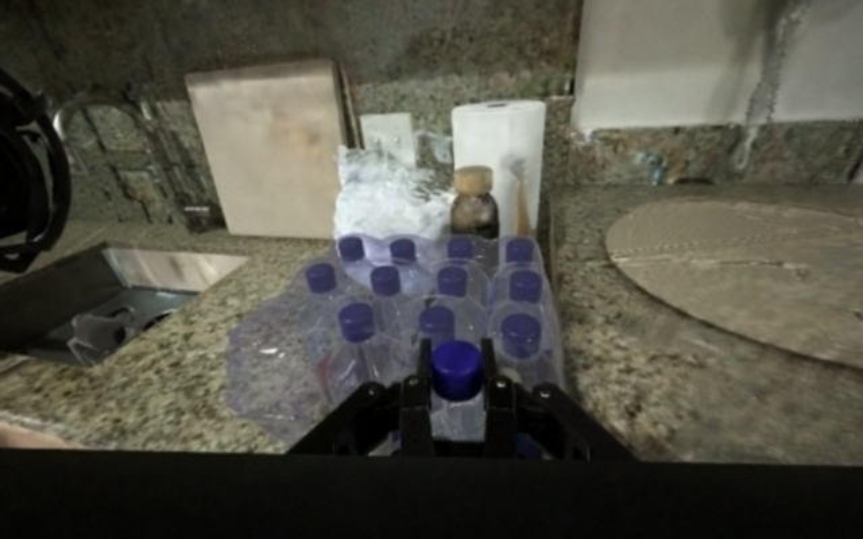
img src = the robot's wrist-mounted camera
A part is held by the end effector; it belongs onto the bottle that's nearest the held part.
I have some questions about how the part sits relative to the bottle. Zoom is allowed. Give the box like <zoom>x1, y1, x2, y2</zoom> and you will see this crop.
<zoom>390, 300, 530, 440</zoom>
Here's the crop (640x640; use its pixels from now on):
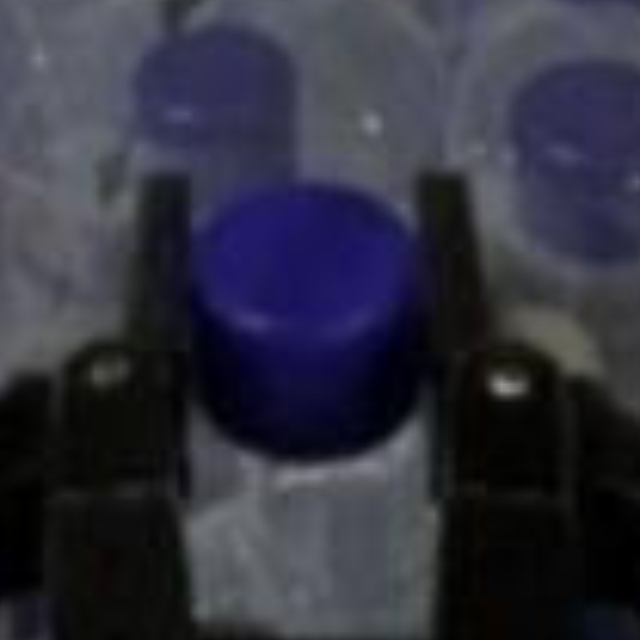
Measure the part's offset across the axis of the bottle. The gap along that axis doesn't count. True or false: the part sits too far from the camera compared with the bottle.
True
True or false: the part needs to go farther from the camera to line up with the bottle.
False
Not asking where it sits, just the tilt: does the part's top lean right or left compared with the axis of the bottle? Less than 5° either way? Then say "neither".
neither
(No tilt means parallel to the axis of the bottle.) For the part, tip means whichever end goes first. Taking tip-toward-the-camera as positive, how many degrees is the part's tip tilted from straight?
4 degrees
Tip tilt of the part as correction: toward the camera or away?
As correction, the tip should be tilted 4° away from the camera.
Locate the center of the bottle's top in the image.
(333, 430)
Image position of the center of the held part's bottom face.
(308, 374)
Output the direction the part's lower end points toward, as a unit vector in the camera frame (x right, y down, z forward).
[0.08, 0.90, 0.44]
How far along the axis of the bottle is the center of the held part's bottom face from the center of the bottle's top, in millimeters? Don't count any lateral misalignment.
8.1 mm
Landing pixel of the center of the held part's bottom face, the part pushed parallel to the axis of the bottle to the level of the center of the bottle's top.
(311, 419)
